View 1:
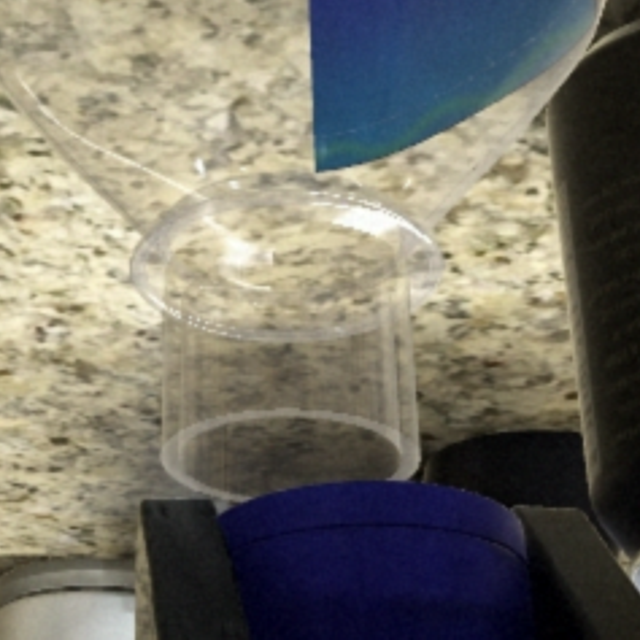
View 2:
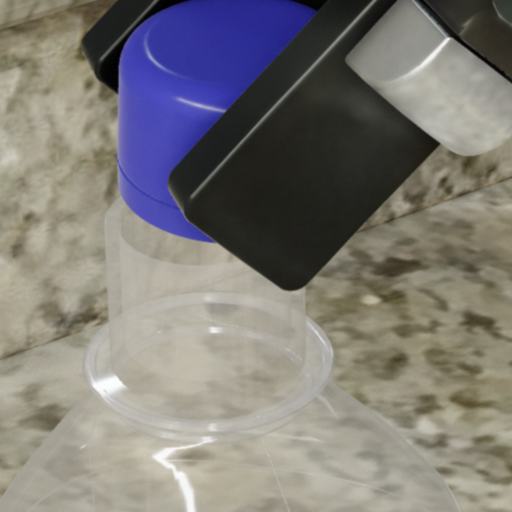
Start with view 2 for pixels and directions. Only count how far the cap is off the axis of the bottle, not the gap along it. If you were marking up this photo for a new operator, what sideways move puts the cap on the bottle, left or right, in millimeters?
Left, 5 mm

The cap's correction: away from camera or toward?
Away from the camera.

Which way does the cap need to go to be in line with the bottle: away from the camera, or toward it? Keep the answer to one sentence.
It needs to go away from the camera.

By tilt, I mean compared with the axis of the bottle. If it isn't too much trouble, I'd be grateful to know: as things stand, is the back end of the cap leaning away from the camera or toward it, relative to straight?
Toward
